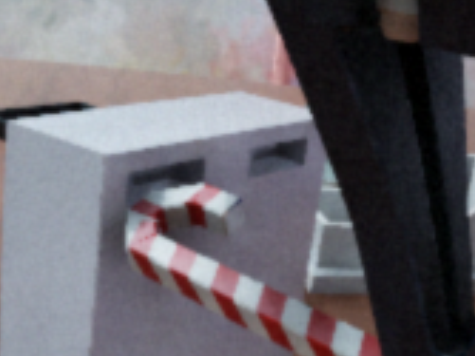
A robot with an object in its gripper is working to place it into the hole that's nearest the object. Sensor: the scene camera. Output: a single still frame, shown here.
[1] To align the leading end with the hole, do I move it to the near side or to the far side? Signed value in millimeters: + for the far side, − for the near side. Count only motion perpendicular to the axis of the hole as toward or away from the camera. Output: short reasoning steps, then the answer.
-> Leading end at (141, 212), hole at (167, 181)
Gap along the axis ≈ 0.9 mm
Pushed straight in, it lands at (138, 211)
Its miss has a component of 17.0 px to the near side
Scale that way ≈ 2.88 px/mm
Offset = 17.0 / 2.88 = 5.9 mm
Answer: 5.9
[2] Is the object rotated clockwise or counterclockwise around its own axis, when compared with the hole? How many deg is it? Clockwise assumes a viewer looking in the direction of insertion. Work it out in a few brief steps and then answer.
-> Across its leading end, its midline runs from (123, 225) to (158, 199)
Matched to the hole, that would run from (123, 216) to (158, 208)
So it's rolled about 25° counterclockwise
Answer: counterclockwise, 25 deg
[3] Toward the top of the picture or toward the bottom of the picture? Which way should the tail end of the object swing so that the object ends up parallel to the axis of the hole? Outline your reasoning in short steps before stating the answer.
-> Leading end at (141, 212)
50 mm back along its center line: (332, 300)
If it were straight, that would be at (337, 288)
The difference has a component of 12.6 px toward the bottom of the picture
At about 5.45 px/mm, that's 12.6 / 5.45 = 2.3 mm
Its tail end leans asin(2.3 / 50) = 3° that way, so its leading end points toward the top of the picture
Answer: up
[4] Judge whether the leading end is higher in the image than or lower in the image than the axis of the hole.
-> lower
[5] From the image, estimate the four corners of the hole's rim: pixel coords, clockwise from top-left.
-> (127, 173), (206, 157), (202, 189), (124, 208)
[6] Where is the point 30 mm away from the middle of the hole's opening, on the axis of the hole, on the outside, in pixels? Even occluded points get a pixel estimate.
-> (276, 220)
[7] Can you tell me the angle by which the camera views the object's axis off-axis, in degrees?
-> 50 deg
